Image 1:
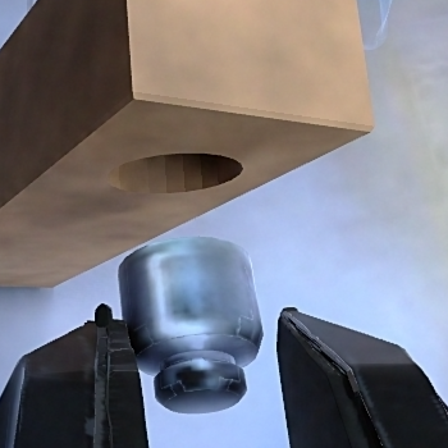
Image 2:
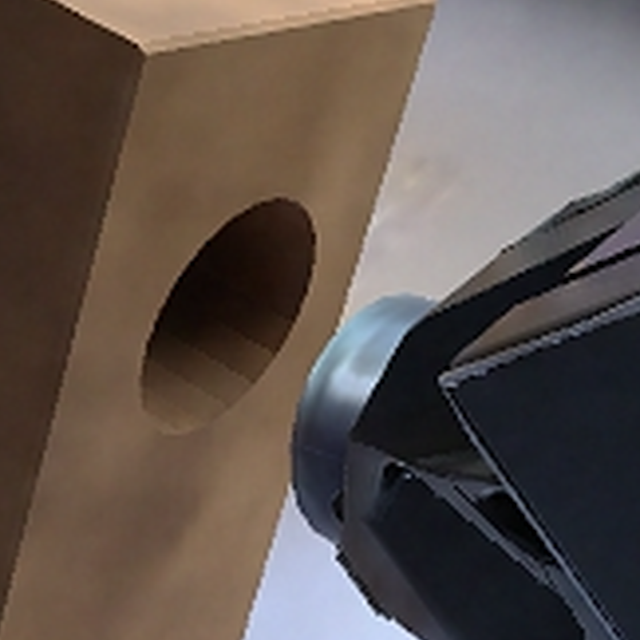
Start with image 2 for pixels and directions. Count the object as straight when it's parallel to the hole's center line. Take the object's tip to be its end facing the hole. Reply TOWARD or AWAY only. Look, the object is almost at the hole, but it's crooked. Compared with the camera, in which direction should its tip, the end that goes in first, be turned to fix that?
TOWARD
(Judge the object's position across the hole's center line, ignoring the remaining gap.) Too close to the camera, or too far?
Too far.
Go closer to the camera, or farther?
Closer.
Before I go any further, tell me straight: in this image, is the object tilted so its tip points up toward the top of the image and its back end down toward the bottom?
No
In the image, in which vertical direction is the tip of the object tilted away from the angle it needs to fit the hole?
Down
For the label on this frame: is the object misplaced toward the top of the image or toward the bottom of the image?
Bottom
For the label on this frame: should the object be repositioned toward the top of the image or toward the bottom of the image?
Top
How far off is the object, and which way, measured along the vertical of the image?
0.9 mm toward the bottom
